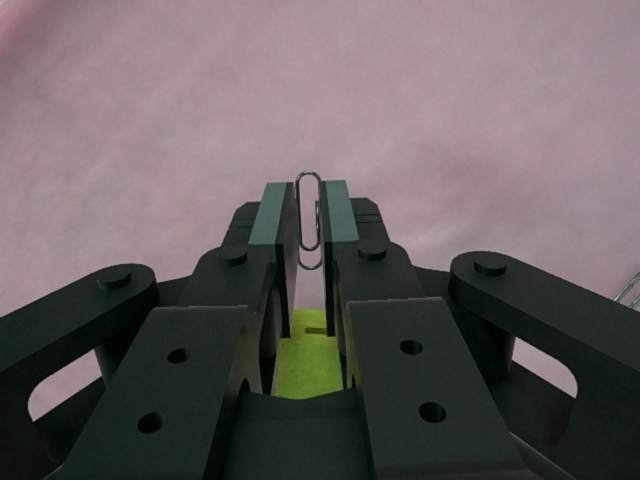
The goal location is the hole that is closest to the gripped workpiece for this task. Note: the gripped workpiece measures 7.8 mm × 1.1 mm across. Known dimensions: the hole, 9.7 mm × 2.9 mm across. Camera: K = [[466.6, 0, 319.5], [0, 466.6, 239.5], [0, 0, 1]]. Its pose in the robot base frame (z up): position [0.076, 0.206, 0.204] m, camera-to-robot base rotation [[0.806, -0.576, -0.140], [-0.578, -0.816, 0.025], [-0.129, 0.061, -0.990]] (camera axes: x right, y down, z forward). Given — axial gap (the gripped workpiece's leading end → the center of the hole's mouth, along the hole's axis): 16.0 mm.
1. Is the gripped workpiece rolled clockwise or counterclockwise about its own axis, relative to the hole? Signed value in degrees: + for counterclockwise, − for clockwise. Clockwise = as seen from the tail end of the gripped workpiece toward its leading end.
9
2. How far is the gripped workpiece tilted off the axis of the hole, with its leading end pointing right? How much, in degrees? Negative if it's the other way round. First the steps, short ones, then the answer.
Leading end at (310, 270)
20 mm back along its center line: (307, 202)
If it were straight, that would be at (307, 203)
The difference has a component of 0.2 px left
At about 3.83 px/mm, that's 0.2 / 3.83 = 0.1 mm
Its tail end leans asin(0.1 / 20) = 0° that way
=> 0
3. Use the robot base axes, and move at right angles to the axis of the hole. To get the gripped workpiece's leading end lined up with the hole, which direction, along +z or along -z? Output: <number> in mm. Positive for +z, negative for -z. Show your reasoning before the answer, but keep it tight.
Move right ≈ 2.3 mm, along [0.83, -0.54, -0.14]
Move farther from the camera ≈ -6.7 mm, along [0.10, 0.40, -0.91]
z: 2.3 × -0.14 + -6.7 × -0.91 = 5.8 mm
=> 5.8
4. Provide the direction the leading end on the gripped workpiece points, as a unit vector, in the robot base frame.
[-0.56, -0.76, -0.34]
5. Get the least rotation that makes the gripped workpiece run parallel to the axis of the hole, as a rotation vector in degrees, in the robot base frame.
[2, -1, -1]
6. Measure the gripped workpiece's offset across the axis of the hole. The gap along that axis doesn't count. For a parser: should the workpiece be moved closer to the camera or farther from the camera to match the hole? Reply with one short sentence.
It should be moved closer to the camera.
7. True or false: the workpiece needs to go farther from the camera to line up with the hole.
False
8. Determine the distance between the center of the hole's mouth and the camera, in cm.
13.4 cm
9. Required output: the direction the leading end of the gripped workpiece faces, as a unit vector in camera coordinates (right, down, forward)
[0.03, 0.92, 0.39]
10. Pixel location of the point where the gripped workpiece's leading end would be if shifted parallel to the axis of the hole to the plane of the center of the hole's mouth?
(313, 317)
